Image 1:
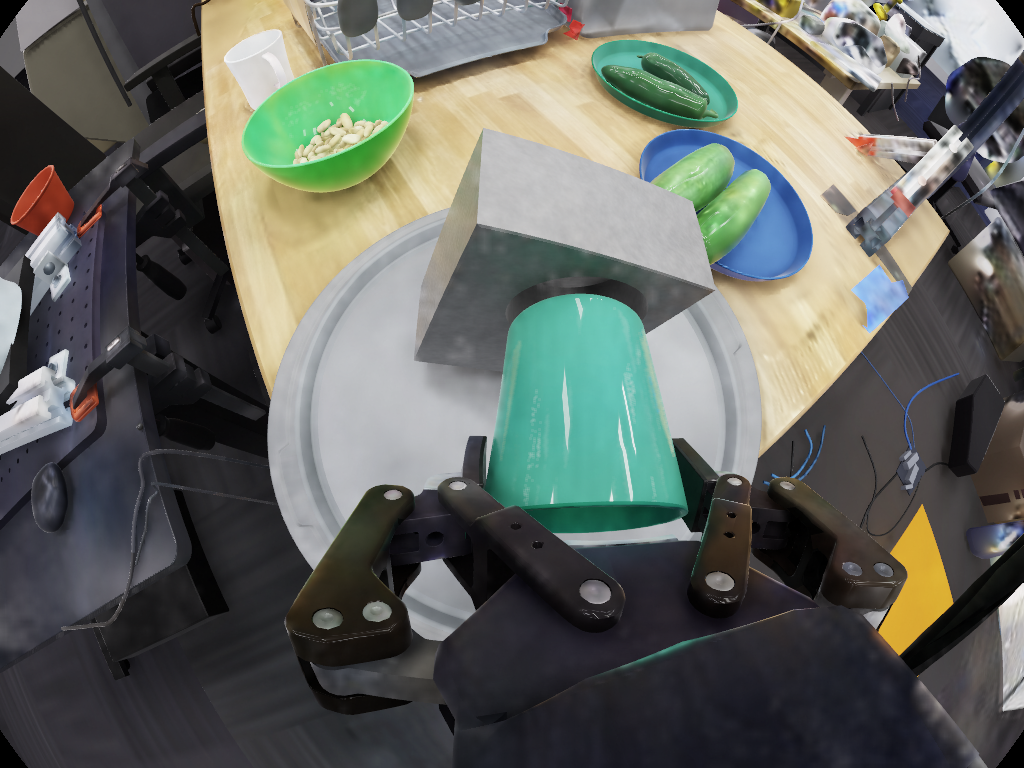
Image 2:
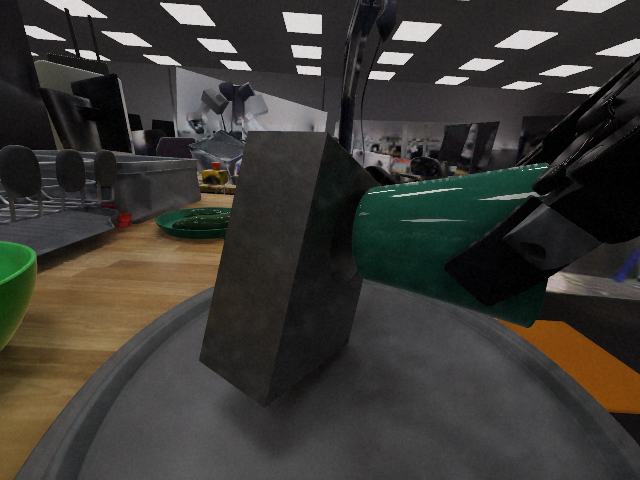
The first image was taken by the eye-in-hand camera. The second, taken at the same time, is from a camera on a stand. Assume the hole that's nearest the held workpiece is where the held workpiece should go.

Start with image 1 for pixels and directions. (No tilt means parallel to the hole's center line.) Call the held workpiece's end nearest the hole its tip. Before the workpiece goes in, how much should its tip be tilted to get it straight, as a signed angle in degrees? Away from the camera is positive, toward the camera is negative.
-8°

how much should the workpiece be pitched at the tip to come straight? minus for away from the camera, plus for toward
+8°

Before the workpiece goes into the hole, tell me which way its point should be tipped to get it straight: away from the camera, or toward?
Toward

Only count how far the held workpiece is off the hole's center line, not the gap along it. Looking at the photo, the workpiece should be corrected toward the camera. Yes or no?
No

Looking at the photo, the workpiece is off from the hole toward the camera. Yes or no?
Yes
